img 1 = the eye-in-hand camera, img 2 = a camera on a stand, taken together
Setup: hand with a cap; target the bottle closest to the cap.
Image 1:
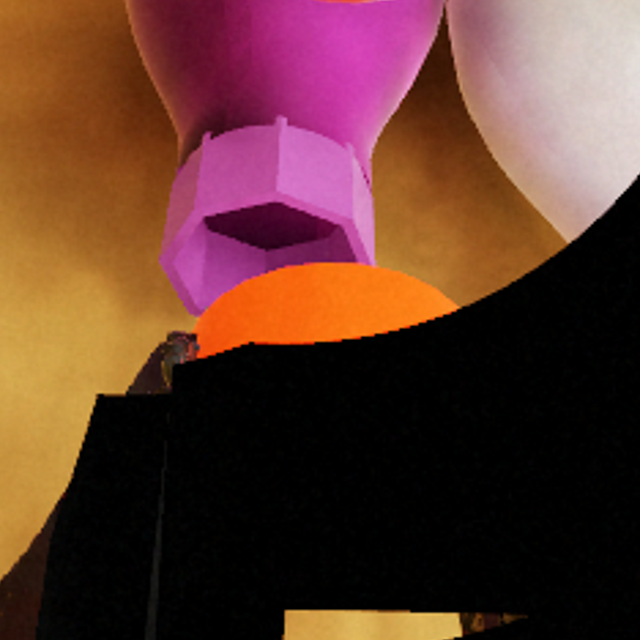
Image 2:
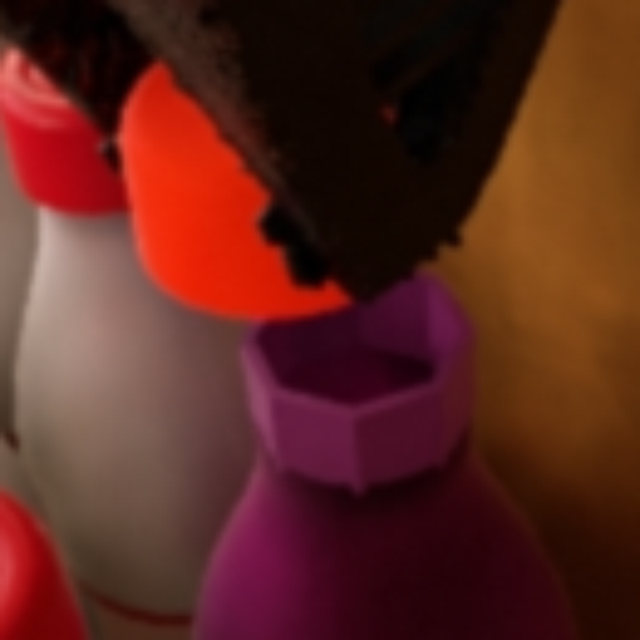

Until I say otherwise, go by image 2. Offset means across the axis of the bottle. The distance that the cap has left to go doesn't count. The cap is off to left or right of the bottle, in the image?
Left
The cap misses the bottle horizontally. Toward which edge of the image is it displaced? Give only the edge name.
left
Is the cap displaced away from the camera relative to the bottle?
Yes
